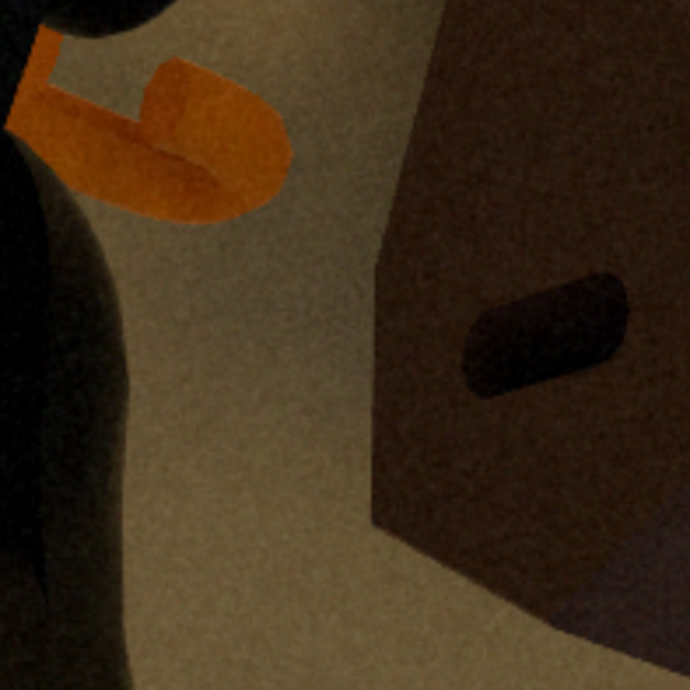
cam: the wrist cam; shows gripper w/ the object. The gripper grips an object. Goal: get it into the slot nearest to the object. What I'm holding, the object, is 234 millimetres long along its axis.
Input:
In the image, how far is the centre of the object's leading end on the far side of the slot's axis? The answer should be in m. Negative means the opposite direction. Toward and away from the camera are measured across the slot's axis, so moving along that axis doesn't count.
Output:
0.0015
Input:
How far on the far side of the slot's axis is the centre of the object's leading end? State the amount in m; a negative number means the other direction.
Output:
0.0015
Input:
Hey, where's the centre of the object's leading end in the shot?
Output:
(263, 186)
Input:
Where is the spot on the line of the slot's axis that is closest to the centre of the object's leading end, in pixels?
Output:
(261, 224)
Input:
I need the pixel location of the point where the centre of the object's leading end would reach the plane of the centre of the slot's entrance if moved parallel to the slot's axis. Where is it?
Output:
(542, 299)
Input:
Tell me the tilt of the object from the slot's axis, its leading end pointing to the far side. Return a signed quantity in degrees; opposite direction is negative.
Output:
1.1
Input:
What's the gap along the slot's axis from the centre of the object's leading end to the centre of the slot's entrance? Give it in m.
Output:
0.0271 m
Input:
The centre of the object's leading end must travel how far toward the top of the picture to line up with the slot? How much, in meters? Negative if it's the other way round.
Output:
-0.0027
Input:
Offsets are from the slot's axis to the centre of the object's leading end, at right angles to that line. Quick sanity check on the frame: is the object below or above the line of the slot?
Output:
Above
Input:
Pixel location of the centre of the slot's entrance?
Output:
(542, 336)
